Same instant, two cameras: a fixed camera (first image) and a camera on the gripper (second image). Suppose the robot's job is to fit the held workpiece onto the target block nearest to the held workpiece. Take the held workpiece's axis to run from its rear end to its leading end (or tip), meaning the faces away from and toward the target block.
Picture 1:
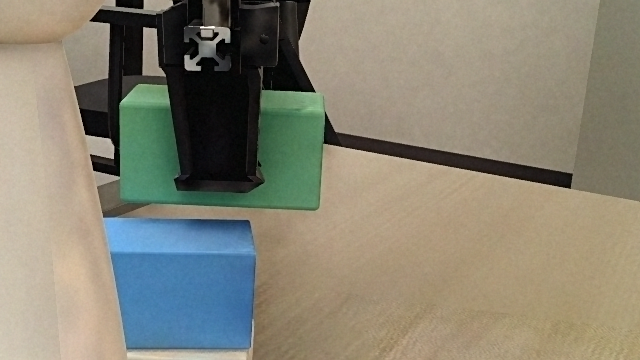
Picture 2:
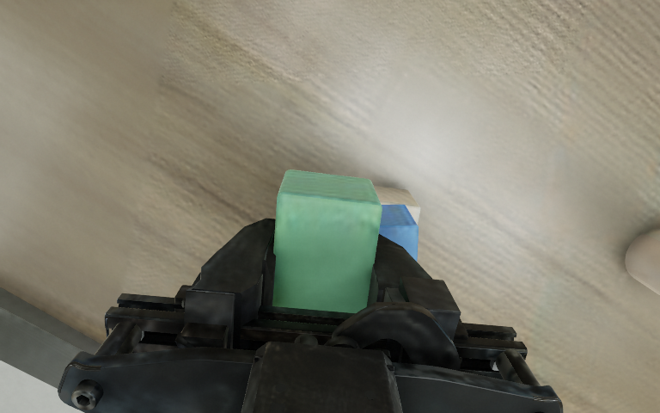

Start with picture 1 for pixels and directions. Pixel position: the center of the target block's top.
[149, 233]
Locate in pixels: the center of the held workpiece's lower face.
[224, 192]
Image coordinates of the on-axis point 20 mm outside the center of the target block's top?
[150, 163]
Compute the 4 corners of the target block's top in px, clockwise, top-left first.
[46, 215], [250, 218], [259, 252], [31, 250]
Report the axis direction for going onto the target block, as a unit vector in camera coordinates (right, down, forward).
[-0.07, 0.96, 0.27]
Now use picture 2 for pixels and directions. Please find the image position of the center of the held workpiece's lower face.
[320, 252]
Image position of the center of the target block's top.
[379, 298]
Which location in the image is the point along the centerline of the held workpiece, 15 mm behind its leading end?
[320, 270]
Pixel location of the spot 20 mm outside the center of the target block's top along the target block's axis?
[386, 327]
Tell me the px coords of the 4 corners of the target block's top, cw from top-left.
[340, 226], [419, 224], [415, 363], [344, 366]
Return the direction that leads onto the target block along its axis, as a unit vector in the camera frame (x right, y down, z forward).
[-0.01, -0.28, 0.96]
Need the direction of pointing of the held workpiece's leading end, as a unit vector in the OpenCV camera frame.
[-0.02, -0.30, 0.95]
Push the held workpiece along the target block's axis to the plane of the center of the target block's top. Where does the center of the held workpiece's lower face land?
[320, 246]
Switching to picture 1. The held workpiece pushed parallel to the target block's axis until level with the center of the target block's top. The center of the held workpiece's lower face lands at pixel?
[223, 210]
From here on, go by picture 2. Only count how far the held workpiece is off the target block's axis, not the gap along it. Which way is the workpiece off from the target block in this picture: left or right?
left
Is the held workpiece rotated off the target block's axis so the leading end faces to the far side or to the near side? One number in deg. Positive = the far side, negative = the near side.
-1
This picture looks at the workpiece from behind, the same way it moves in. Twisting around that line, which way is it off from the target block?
Clockwise.
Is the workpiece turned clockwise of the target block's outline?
Yes.
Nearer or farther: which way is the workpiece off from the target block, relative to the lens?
Nearer
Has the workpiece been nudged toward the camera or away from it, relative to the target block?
Toward it
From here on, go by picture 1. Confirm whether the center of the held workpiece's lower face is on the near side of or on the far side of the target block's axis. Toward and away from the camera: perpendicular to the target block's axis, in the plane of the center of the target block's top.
far side
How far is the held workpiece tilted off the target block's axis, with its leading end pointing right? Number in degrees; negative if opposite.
1
